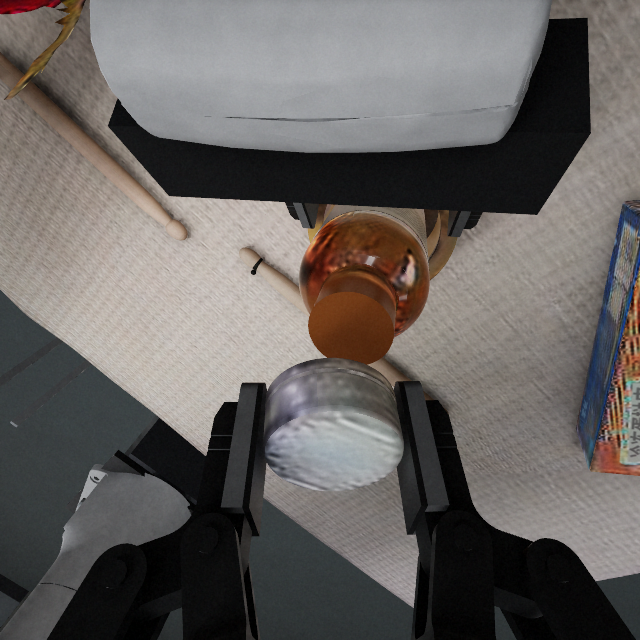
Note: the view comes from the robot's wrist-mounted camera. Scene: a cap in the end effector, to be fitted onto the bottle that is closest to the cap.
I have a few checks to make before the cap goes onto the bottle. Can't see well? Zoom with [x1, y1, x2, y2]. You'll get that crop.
[240, 260, 490, 510]
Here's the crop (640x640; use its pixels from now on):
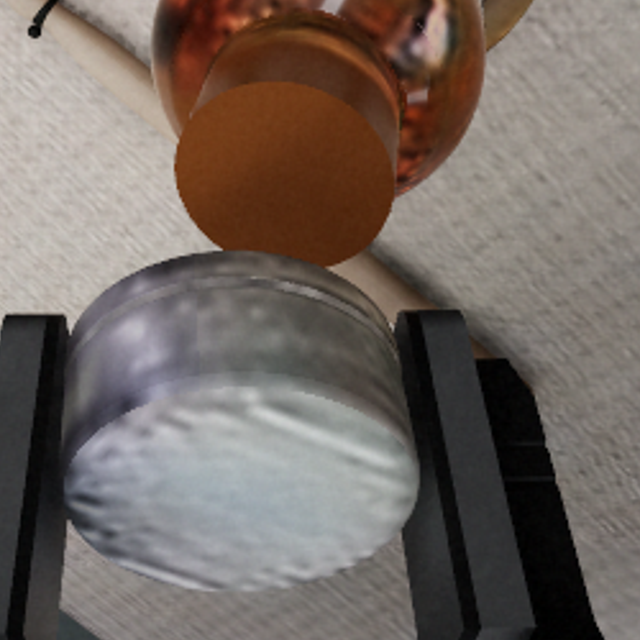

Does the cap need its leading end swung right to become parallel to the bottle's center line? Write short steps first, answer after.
Leading end at [230, 368]
10 mm back along its center line: [233, 436]
If it were straight, that would be at [213, 426]
The difference has a component of 22.0 px right
At about 8.7 px/mm, that's 22.0 / 8.7 = 2.5 mm
Its back end leans asin(2.5 / 10) = 14° that way, so its leading end points left
Final answer: yes

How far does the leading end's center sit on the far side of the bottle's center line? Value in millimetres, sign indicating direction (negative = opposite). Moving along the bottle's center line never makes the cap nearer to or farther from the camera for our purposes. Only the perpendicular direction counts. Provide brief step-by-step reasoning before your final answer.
Leading end at [230, 368], bottle at [281, 181]
Gap along the axis ≈ 38.7 mm
Pushed straight on, it lands at [282, 200]
Its miss has a component of 18.2 px away from the camera
Scale that way ≈ 5.43 px/mm
Offset = 18.2 / 5.43 = 3.4 mm
Final answer: 3.4

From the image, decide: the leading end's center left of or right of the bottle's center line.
right

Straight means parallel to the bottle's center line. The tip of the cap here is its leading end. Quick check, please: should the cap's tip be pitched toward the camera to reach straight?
No

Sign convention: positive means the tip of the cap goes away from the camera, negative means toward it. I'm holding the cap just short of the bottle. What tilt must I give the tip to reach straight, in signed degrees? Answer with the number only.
5

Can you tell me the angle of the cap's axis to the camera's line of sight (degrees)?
50 degrees

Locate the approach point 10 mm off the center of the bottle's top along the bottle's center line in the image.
[270, 217]

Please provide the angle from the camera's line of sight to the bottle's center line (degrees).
33 degrees

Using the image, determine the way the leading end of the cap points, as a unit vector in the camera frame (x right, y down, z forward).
[-0.01, -0.62, 0.78]

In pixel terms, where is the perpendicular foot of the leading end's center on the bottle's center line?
[229, 346]
